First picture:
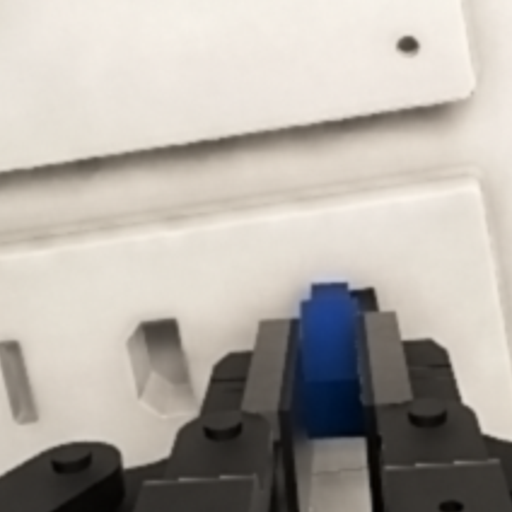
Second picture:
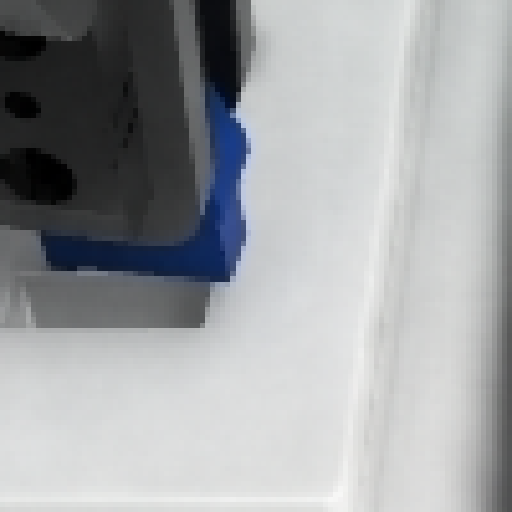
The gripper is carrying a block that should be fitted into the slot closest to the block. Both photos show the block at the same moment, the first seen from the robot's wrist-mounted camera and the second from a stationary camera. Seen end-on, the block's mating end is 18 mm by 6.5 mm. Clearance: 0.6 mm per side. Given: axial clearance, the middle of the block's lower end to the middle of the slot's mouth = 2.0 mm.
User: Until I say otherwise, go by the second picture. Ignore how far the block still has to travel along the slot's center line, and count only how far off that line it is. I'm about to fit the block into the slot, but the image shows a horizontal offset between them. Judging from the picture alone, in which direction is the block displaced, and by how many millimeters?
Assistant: Right, 5 mm.
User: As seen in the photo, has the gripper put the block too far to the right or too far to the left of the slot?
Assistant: It has put it too far to the right.
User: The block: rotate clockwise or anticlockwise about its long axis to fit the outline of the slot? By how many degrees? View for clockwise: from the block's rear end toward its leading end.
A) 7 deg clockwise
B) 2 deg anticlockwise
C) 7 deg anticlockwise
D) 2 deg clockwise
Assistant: C
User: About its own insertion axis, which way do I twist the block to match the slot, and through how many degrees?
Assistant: Counterclockwise, through 7 degrees.
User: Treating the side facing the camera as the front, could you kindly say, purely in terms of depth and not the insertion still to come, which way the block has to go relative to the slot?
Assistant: Toward the front
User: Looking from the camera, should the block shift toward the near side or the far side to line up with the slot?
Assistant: Near side
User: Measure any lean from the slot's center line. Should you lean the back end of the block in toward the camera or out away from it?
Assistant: away
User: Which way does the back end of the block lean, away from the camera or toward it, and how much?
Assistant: Toward the camera, 4 degrees.
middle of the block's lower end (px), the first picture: (332, 331)
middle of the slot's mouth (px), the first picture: (363, 342)
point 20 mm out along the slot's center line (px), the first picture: (359, 402)
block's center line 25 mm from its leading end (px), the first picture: (333, 405)
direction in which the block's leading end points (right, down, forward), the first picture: [0.05, -0.16, 0.99]
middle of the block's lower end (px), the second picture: (148, 249)
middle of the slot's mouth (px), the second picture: (106, 299)
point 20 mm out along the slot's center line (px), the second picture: (62, 135)
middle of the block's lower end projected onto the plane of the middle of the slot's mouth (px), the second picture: (151, 264)
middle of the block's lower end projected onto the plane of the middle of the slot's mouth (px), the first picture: (333, 326)
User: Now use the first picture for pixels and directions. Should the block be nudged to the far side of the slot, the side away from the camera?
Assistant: Yes
